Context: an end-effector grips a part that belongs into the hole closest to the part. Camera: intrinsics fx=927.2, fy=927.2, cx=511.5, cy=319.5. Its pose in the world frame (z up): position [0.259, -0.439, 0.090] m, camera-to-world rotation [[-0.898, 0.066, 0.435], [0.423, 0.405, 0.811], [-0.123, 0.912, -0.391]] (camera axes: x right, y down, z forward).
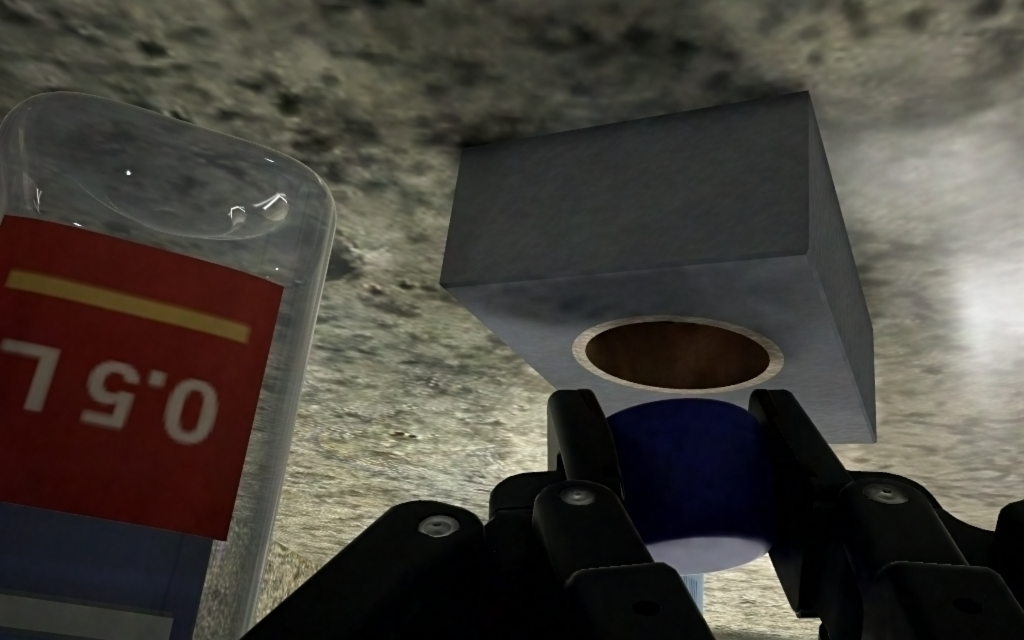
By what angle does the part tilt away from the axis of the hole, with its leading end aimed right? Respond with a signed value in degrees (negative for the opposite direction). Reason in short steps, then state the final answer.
Leading end at (671, 428)
20 mm back along its center line: (684, 541)
If it were straight, that would be at (665, 543)
The difference has a component of 19.1 px right
At about 6.12 px/mm, that's 19.1 / 6.12 = 3.1 mm
Its tail end leans asin(3.1 / 20) = 9° that way, so its leading end points left
=> -9
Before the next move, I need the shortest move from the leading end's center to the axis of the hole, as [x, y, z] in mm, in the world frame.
[-0.1, -0.2, 0.0]
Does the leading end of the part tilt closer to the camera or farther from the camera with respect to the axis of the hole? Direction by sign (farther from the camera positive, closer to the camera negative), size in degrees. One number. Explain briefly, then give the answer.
If it were straight, the part would be seen about 73° from end-on
It's seen about 69° from end-on
Its tail end leans 73 - 69 = 4° closer to the camera, so its leading end points farther from the camera
=> 4
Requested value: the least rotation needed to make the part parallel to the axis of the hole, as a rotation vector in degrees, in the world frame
[-1, 10, 0]
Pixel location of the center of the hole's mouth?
(675, 358)
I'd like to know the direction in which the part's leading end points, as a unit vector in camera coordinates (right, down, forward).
[-0.02, -0.88, 0.47]
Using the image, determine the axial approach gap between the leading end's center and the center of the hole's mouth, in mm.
13.2
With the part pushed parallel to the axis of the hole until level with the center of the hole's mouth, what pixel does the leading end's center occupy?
(675, 358)
